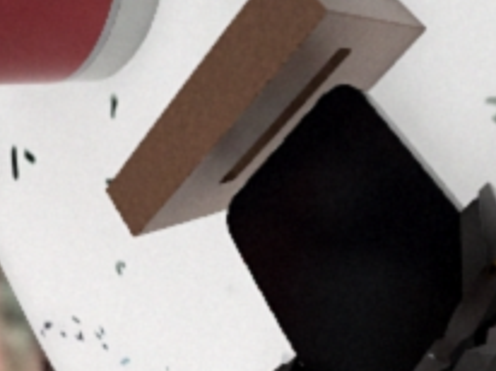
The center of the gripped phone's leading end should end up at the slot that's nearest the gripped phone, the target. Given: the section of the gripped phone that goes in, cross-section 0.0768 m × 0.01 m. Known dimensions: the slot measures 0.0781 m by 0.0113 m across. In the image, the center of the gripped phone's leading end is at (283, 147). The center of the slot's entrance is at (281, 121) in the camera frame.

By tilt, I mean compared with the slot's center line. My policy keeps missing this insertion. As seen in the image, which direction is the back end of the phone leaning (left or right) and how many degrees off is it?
Left, 3.7 degrees

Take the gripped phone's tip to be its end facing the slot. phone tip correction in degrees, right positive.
-3.7

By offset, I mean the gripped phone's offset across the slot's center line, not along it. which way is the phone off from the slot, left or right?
left

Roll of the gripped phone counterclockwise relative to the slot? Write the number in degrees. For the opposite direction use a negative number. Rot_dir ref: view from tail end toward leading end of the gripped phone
-5.0

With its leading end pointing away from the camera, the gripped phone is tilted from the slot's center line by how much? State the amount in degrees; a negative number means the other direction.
16.4

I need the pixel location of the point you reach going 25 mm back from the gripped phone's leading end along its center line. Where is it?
(315, 197)

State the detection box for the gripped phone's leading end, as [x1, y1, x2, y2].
[228, 85, 340, 202]

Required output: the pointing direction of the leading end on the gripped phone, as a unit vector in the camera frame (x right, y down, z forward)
[-0.45, -0.61, 0.65]

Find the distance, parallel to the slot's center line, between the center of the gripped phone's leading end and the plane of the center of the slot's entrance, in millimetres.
8.9 mm

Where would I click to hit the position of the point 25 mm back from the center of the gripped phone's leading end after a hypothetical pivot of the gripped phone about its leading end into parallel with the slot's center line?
(323, 199)
